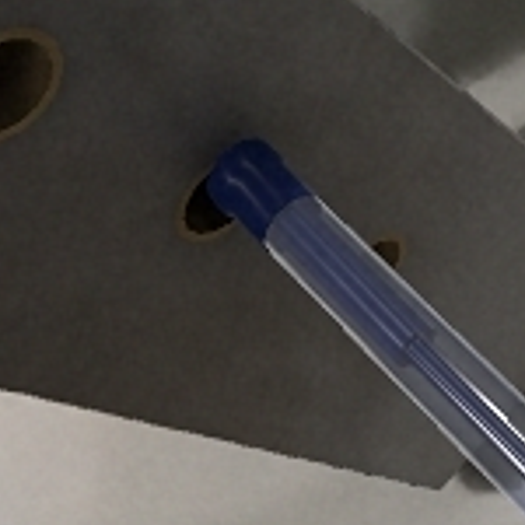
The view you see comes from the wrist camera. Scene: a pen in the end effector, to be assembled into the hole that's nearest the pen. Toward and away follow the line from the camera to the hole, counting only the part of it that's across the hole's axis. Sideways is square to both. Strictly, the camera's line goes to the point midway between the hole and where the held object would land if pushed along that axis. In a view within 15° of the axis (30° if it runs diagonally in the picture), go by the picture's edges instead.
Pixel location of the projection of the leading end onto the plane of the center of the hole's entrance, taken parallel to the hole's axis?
x=232, y=163

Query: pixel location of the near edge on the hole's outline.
x=203, y=178

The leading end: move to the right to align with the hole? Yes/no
No

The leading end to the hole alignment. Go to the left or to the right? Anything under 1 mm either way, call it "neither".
Left

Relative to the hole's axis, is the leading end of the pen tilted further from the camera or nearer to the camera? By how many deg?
1° further

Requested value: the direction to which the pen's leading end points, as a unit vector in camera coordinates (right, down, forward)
[-0.58, -0.55, 0.60]

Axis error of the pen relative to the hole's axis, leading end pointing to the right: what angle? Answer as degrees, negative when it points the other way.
0

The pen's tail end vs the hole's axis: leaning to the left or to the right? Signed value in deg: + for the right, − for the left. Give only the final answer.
0

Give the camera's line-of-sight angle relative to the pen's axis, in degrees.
56

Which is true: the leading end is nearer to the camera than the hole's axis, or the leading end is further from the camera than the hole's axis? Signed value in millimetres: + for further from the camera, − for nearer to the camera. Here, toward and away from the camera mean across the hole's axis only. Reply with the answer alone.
-3.3

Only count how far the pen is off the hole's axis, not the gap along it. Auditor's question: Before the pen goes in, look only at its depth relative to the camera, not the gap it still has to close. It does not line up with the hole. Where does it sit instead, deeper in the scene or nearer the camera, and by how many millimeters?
Nearer the camera, 3.3 mm

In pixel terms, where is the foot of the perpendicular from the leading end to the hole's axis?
x=228, y=203

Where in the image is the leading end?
x=238, y=169

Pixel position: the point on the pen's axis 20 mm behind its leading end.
x=352, y=283

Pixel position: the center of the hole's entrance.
x=222, y=196
